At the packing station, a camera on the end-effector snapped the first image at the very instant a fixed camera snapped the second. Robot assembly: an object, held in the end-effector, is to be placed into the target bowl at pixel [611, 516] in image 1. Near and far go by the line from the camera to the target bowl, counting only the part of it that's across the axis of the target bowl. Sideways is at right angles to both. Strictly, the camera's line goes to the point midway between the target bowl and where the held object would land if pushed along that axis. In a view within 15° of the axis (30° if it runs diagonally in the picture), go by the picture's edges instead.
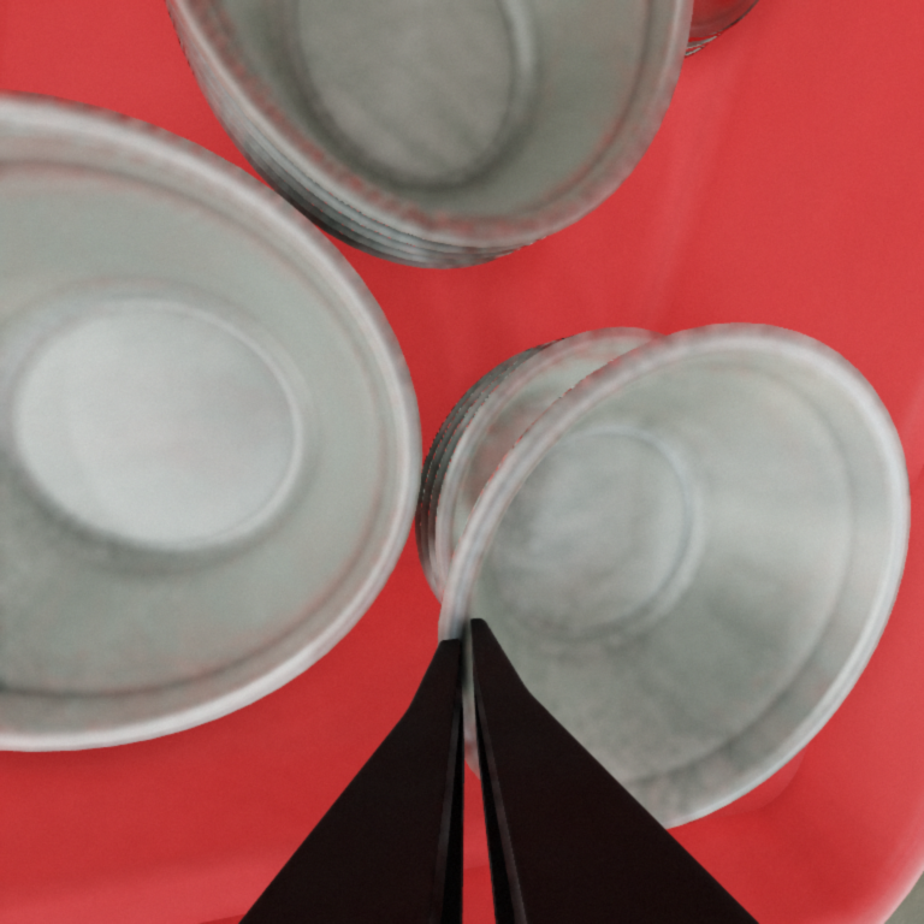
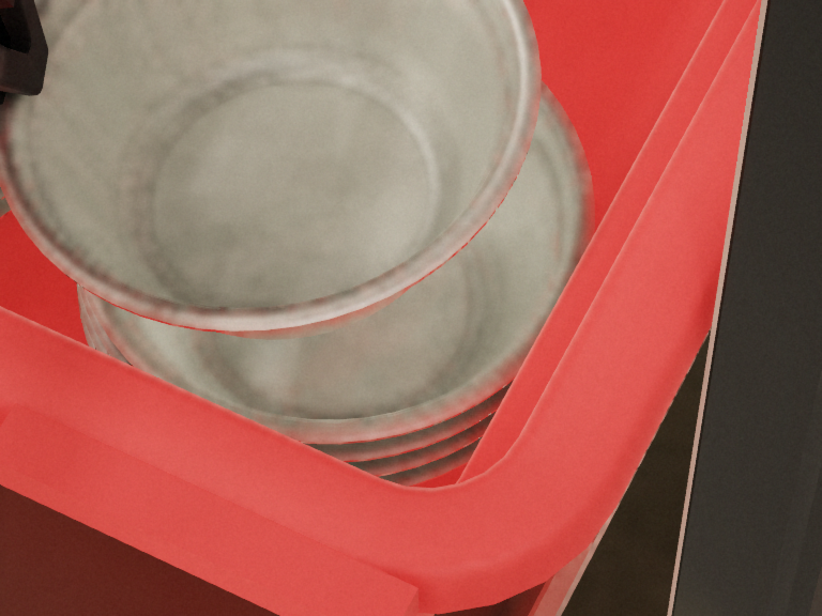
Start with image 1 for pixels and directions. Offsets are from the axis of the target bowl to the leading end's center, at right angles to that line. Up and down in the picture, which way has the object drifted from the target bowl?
Down
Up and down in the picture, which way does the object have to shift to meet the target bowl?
Up
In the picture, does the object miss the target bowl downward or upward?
It misses downward in the picture.
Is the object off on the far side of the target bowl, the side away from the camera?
No
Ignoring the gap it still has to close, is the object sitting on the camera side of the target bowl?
Yes
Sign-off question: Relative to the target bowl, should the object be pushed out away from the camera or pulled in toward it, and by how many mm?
Out away from the camera, 8.1 mm
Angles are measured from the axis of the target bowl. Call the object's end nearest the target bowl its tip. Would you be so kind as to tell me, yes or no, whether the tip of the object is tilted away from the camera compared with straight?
Yes
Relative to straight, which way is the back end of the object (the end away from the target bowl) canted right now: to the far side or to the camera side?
Camera side
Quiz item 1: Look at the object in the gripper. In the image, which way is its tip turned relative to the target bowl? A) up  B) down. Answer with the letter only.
A
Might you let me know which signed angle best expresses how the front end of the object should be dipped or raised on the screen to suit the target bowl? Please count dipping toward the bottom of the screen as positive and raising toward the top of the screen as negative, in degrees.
+2°
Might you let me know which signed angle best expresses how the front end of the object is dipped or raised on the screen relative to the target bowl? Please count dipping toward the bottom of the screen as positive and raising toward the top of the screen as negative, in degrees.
-2°
